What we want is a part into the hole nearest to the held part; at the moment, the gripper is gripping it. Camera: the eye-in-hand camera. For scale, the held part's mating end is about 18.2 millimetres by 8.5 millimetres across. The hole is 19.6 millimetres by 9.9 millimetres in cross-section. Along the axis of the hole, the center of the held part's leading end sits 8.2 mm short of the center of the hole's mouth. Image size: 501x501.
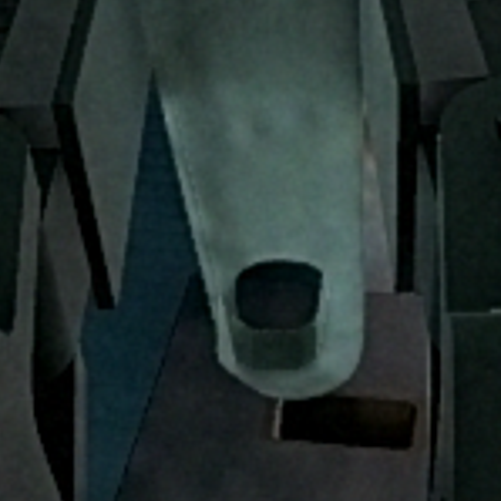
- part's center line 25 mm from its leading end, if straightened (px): [306, 233]
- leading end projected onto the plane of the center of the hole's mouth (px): [295, 421]
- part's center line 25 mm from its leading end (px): [285, 253]

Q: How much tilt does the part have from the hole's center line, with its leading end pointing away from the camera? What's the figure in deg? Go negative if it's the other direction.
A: 9

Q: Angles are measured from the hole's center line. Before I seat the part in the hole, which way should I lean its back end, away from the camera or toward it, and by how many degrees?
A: Away from the camera, by 9 degrees.

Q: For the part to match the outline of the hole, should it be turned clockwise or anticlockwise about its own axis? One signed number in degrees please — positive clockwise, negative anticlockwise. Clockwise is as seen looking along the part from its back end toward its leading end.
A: 7

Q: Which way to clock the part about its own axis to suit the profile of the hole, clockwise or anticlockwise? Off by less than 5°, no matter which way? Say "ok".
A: clockwise
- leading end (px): [297, 379]

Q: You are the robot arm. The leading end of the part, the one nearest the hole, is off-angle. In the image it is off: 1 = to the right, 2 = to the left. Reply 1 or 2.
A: 1
